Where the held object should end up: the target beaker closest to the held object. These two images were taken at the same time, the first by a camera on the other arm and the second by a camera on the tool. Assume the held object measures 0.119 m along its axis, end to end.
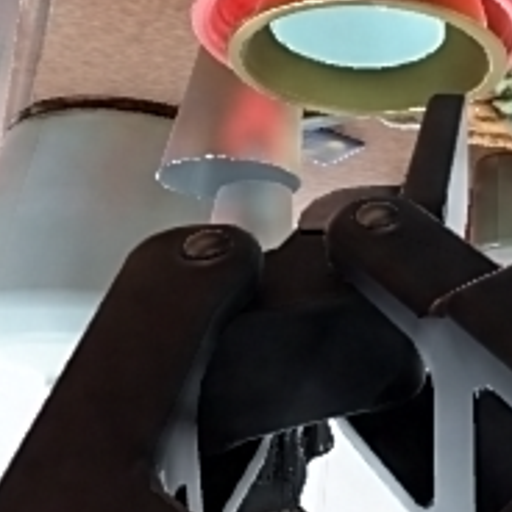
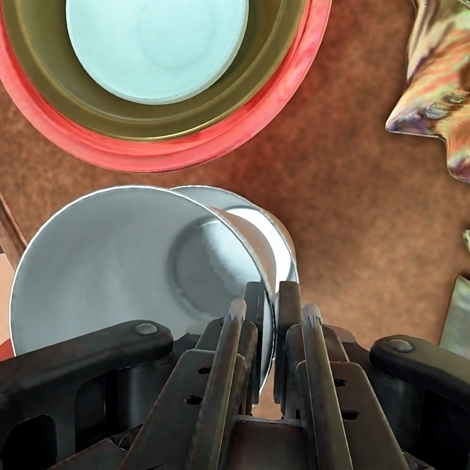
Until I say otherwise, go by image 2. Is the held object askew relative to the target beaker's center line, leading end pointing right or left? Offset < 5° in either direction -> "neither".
neither
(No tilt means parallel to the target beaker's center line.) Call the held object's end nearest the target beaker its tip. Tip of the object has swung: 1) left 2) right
1
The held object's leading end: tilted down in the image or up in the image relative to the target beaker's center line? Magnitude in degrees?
1° down
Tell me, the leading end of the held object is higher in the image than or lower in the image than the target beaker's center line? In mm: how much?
12.8 mm higher
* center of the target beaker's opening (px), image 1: (230, 181)
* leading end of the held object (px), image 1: (255, 189)
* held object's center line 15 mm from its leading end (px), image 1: (253, 208)
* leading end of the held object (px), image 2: (221, 268)
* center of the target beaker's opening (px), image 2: (194, 289)
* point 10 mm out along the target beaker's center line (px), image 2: (189, 293)
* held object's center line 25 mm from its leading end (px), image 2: (210, 275)
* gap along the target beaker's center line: 5.6 mm
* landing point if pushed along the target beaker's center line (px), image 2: (223, 267)
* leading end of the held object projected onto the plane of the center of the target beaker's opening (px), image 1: (256, 182)
